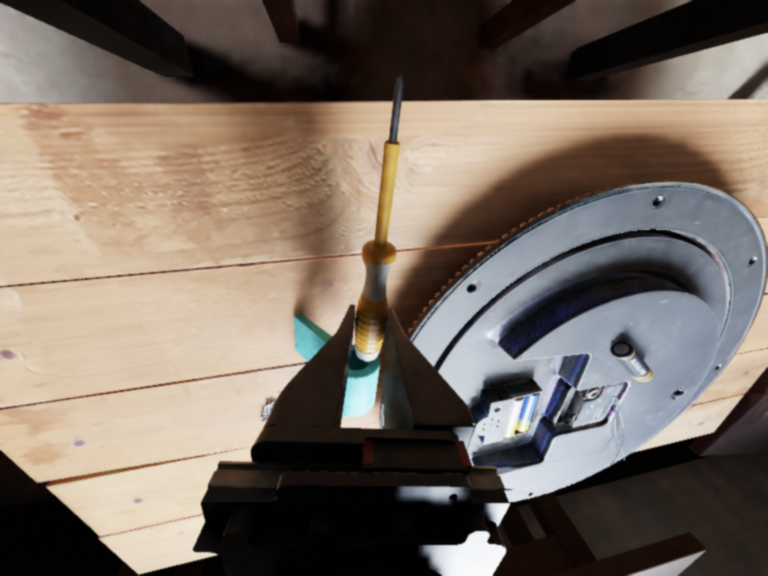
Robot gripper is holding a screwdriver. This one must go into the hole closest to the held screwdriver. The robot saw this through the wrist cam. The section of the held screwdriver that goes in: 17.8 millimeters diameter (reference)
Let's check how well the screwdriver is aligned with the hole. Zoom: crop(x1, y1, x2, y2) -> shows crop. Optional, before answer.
crop(270, 240, 440, 410)
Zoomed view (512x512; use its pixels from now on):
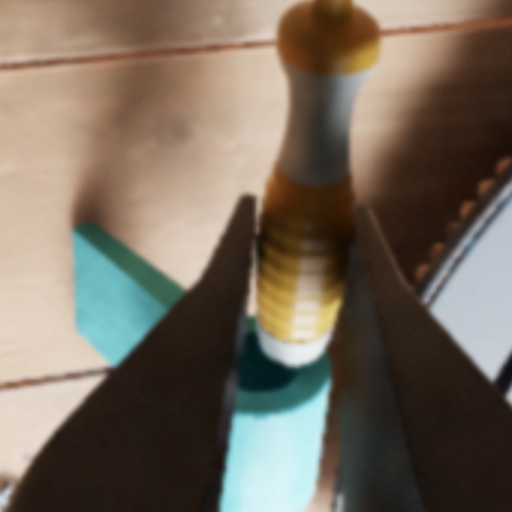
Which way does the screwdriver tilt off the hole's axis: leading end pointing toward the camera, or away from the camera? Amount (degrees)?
10.2° away
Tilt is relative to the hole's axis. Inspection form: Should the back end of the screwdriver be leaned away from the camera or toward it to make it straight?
The back end should be leaned 10.2° away from the camera.
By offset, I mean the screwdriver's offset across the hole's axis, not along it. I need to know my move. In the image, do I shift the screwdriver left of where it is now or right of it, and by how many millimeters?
Left of it, 6.8 mm
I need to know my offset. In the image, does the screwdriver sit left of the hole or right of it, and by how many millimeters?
Right of it, 6.8 mm
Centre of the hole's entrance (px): (257, 360)
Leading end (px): (291, 345)
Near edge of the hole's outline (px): (253, 392)
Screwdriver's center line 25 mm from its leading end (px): (302, 258)
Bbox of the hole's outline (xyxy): [213, 332, 302, 391]
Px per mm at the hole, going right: 4.8
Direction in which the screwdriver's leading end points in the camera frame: [-0.12, 0.81, 0.58]
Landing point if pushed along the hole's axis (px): (290, 361)
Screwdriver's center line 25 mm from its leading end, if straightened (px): (302, 244)
